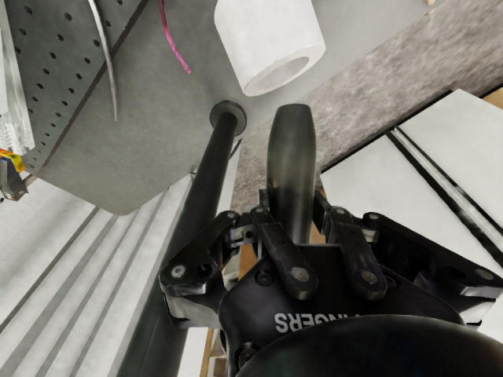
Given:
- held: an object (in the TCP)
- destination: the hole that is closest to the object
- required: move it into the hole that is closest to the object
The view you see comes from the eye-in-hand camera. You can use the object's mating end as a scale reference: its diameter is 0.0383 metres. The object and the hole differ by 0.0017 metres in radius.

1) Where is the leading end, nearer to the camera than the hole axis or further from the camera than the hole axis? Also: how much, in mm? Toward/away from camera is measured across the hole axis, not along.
Can't tell exactly from this view: somewhere between 12.0 mm nearer and 0.0 mm. I'd look again from closer, or from another side.
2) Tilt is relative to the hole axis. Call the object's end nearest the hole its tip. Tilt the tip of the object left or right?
Left
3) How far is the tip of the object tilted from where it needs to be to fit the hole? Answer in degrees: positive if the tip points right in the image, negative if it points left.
+23°
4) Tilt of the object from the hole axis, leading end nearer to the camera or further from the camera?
further
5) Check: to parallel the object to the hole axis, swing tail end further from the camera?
yes
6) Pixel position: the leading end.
(293, 107)
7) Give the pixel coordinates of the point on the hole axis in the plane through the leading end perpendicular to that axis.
(294, 107)
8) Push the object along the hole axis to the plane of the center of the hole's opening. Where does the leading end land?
(281, 73)
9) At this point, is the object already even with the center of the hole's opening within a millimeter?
no
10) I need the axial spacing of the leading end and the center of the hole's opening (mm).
25.3
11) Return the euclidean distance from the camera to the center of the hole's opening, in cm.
16.9 cm
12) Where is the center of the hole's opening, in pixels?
(282, 74)
